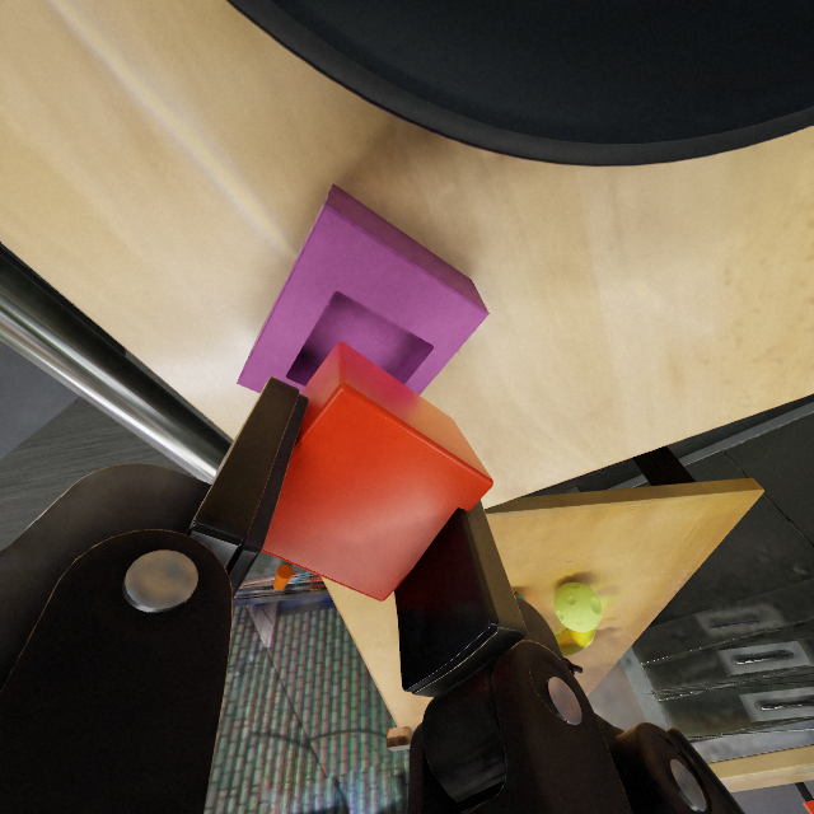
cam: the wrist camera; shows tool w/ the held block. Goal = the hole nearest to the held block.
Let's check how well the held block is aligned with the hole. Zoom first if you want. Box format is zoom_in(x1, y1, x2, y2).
zoom_in(110, 100, 610, 600)
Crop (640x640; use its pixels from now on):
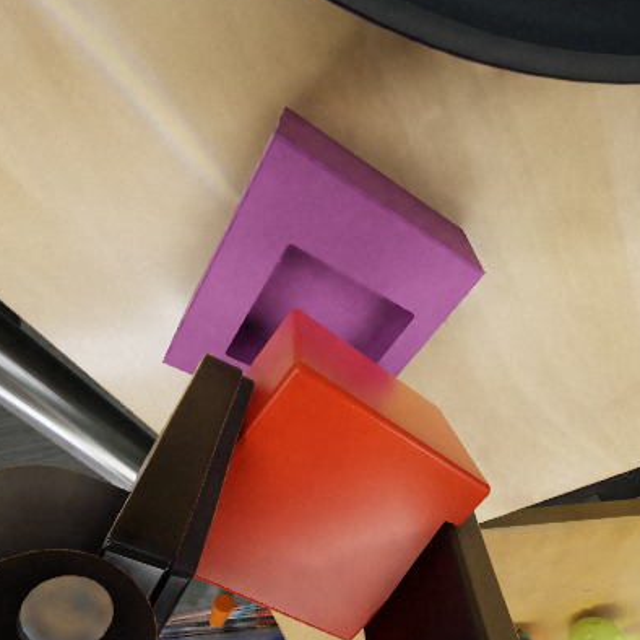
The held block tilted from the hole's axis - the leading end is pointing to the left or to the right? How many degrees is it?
4° left
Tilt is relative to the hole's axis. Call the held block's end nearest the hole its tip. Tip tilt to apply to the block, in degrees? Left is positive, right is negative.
-4°
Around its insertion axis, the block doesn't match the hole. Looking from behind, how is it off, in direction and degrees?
Clockwise by 7°
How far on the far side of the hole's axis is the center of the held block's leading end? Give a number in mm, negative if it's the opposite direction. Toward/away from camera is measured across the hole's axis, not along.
-3
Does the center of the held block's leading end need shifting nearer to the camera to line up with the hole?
No
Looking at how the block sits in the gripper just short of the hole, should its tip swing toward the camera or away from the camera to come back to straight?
Its tip should swing 16° toward the camera.
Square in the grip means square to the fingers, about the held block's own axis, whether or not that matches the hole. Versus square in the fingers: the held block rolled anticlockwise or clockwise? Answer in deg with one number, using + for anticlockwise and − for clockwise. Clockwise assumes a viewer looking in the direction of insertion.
-6
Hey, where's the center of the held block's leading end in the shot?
(317, 430)
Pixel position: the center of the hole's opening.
(319, 335)
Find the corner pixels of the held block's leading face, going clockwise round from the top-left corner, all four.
(294, 304), (441, 408), (334, 531), (185, 452)
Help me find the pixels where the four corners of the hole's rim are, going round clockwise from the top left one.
(289, 241), (416, 315), (342, 407), (224, 354)
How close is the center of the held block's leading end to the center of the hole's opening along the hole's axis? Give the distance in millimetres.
36 mm
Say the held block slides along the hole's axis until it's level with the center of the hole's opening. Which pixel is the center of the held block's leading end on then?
(320, 323)
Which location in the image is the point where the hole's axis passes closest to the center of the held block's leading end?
(314, 443)
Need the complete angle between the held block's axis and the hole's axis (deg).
17
